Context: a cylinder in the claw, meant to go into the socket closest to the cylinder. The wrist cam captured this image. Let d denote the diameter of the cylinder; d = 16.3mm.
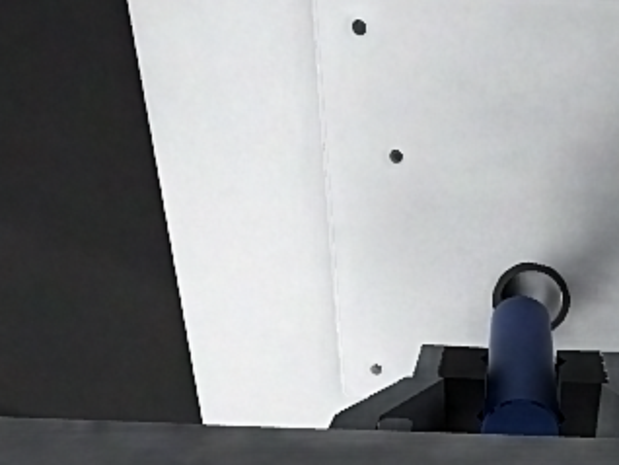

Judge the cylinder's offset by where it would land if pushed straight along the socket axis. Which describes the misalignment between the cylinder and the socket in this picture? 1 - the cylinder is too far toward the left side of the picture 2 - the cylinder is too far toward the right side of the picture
1
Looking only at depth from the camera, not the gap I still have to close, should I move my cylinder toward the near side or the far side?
Toward the near side.
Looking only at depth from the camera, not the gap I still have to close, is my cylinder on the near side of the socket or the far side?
It's on the far side.
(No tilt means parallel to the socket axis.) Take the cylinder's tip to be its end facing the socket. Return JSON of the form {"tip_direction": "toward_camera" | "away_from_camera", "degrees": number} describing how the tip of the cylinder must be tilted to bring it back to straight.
{"tip_direction": "away_from_camera", "degrees": 7}
